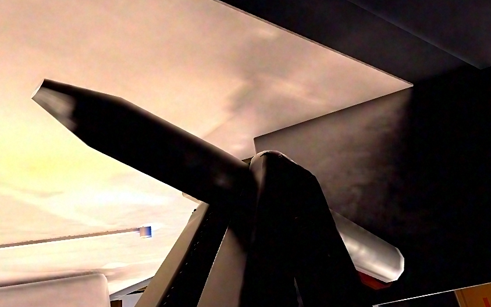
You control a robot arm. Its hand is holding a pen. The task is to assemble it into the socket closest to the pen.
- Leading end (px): (387, 263)
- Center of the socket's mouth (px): (376, 265)
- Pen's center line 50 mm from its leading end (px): (258, 198)
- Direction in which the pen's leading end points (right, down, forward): [0.66, 0.47, 0.59]
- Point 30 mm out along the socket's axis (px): (358, 260)
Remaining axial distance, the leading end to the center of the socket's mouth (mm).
Unclear from nearly end-on: probably 0 to 12 mm. A side view would help.
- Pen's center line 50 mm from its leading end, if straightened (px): (356, 250)
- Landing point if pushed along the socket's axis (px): (388, 263)
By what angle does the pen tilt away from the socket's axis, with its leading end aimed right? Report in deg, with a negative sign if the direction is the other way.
21
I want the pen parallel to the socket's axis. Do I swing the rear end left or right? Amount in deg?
Right, 21 deg
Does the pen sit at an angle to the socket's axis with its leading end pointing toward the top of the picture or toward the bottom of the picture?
Down
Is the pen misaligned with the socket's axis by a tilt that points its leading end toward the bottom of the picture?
Yes
